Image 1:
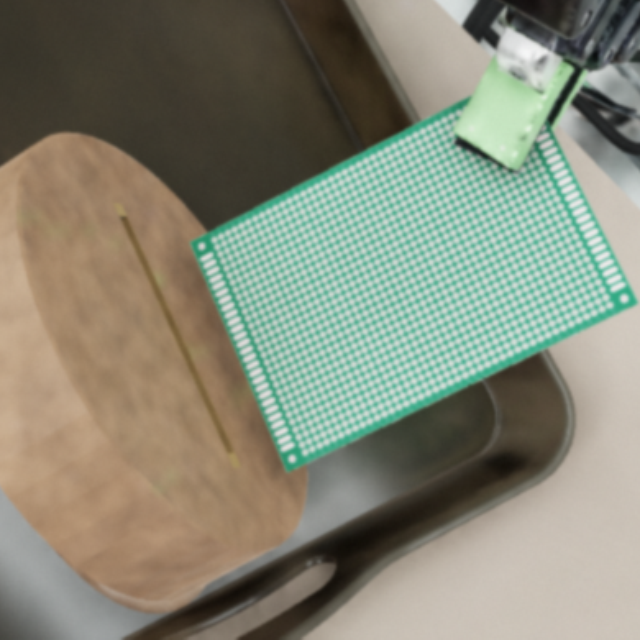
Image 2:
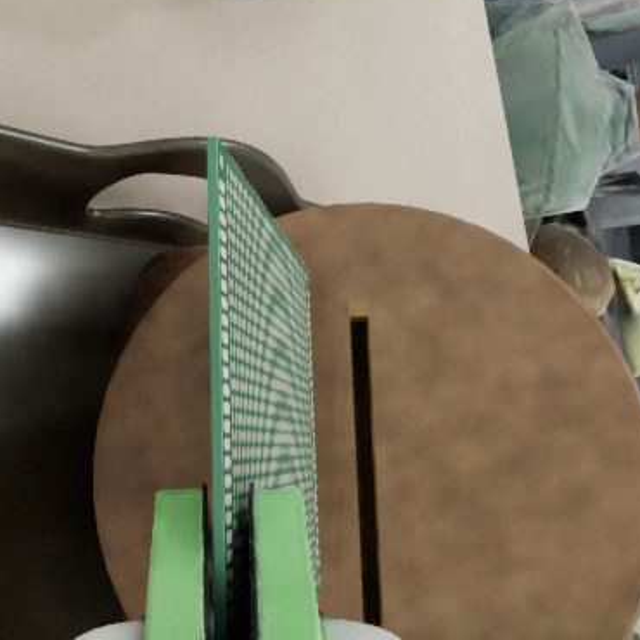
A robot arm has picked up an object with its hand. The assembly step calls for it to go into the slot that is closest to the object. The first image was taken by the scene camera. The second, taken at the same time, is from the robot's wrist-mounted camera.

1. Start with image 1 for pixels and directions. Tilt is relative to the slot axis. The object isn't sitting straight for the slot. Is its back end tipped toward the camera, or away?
Away
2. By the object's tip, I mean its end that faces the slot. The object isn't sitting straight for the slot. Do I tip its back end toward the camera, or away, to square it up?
Toward
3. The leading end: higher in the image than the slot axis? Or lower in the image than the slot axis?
lower
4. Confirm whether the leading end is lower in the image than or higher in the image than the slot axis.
lower
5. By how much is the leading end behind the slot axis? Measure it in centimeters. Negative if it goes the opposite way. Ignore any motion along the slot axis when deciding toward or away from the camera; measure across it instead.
+1.03
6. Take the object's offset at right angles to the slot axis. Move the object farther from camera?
No
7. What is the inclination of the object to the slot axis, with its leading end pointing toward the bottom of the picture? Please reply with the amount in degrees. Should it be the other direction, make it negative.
-3
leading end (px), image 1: (237, 355)
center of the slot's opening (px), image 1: (175, 332)
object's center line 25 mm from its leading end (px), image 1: (306, 320)
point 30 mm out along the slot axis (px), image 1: (253, 286)
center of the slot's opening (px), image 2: (366, 476)
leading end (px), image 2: (311, 425)
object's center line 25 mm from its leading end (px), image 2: (299, 422)
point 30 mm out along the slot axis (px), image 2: (371, 485)
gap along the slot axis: 0.99 cm
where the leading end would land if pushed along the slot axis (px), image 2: (311, 424)
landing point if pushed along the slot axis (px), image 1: (212, 369)
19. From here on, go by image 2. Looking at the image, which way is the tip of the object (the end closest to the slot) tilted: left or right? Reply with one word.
right
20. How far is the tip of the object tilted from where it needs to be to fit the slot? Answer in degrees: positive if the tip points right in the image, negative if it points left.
+5°
